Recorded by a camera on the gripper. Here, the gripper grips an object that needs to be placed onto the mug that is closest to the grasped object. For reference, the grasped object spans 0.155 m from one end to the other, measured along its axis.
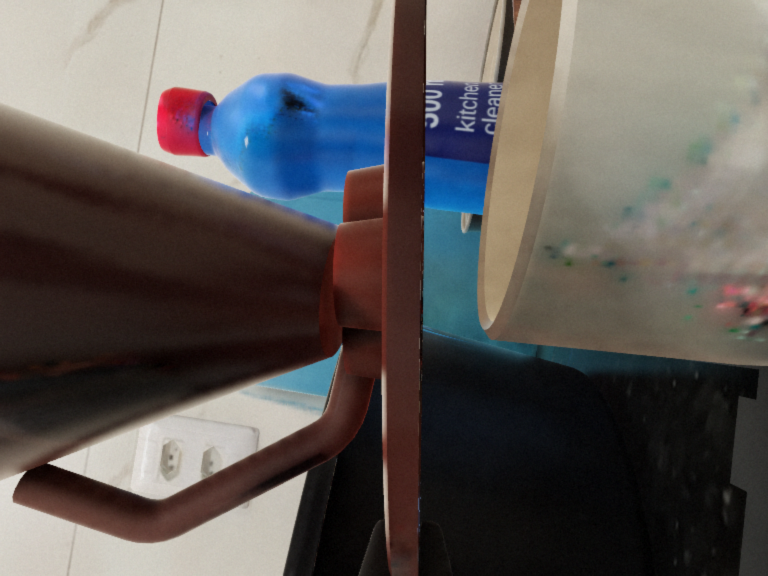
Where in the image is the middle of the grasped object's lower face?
(422,272)

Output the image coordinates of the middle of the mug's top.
(510,142)

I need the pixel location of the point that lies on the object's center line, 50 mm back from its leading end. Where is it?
(216,270)

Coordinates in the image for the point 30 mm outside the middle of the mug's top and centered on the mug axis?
(373,126)

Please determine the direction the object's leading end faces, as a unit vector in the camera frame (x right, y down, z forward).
[1.00, 0.01, -0.07]

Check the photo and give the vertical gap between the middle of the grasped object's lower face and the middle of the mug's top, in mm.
15.0 mm

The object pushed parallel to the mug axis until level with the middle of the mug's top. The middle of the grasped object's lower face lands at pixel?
(486,281)

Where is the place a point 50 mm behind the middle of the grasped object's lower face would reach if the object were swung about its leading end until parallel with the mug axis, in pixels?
(217,245)

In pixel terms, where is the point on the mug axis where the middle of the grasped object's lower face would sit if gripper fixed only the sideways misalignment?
(441,134)

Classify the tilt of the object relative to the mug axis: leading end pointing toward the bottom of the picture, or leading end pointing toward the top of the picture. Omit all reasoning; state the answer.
Up

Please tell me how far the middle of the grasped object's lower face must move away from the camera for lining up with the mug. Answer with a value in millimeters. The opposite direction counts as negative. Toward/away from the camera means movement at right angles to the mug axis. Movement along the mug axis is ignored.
-5.3

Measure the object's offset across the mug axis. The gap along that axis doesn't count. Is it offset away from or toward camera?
Away

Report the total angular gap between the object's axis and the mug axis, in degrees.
7°
